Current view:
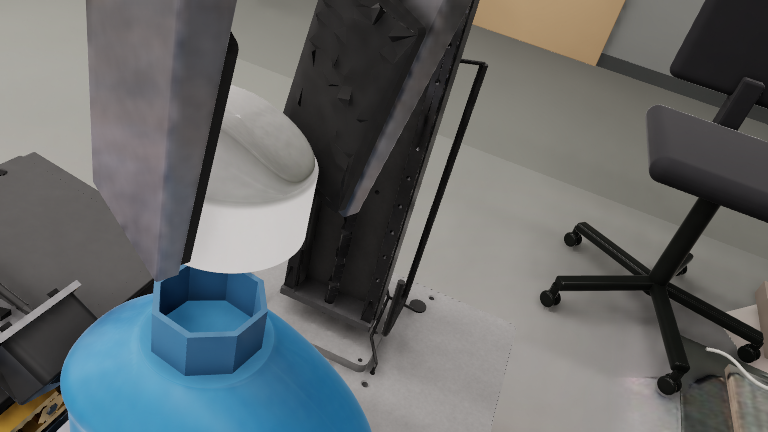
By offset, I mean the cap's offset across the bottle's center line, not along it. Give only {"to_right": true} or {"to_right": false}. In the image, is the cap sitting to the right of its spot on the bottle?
{"to_right": true}
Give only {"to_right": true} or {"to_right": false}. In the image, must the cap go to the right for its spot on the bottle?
{"to_right": false}
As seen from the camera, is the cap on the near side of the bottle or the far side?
near
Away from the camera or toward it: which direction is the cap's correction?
Away from the camera.
